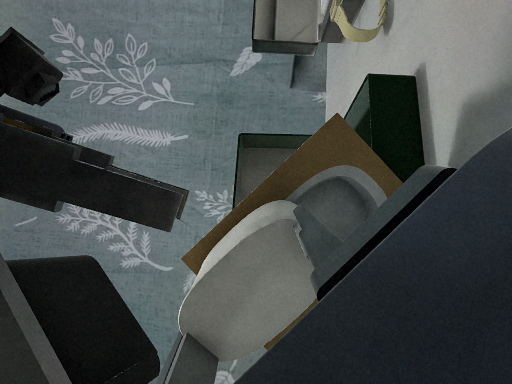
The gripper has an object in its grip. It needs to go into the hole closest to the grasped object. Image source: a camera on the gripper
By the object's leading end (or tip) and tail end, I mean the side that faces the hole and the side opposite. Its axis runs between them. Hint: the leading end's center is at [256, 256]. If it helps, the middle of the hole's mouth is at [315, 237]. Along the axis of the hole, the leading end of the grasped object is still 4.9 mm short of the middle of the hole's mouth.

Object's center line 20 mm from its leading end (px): [255, 270]
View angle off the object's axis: 20°
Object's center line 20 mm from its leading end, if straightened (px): [255, 266]
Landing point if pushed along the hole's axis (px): [256, 253]
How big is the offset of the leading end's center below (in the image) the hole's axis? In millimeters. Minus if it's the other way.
9.1
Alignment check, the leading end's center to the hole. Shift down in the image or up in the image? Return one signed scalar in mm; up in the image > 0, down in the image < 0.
9.1
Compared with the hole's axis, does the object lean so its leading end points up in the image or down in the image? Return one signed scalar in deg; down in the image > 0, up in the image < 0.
-6
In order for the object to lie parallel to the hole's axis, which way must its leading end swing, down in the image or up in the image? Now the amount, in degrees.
6° down
